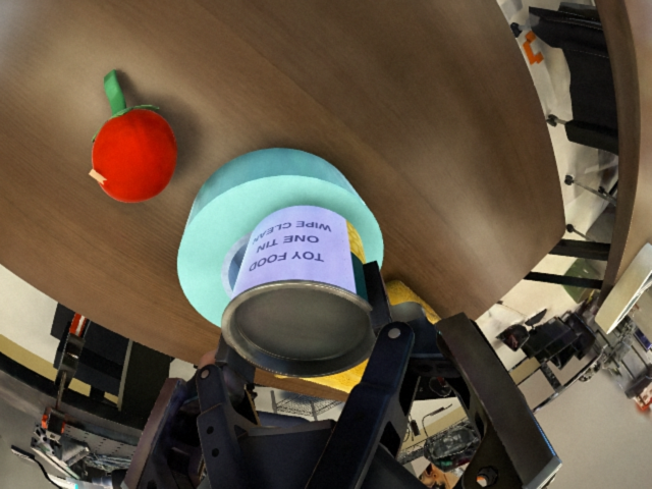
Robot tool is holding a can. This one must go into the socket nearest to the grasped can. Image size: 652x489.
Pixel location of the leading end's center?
(305, 256)

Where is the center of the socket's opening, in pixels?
(284, 276)

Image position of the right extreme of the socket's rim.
(337, 263)

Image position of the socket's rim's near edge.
(271, 231)

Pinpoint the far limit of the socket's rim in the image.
(293, 311)

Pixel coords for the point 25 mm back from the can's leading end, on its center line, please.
(303, 288)

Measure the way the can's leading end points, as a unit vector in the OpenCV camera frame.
[-0.02, -0.58, 0.81]

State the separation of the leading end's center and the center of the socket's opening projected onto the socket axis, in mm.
7.9 mm

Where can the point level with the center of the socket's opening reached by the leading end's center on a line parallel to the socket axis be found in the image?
(303, 247)

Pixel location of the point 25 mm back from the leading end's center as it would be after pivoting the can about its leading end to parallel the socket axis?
(314, 287)

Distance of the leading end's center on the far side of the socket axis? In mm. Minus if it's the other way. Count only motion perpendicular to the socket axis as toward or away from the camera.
-18.1

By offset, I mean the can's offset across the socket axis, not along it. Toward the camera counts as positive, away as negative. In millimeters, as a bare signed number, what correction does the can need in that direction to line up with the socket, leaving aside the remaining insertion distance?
-18.1

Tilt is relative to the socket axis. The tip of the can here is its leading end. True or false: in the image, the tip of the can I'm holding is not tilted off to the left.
True

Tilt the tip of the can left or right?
Left

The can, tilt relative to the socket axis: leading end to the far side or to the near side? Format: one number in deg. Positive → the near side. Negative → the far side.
-2

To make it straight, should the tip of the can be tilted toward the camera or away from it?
The tip should be tilted 2° toward the camera.
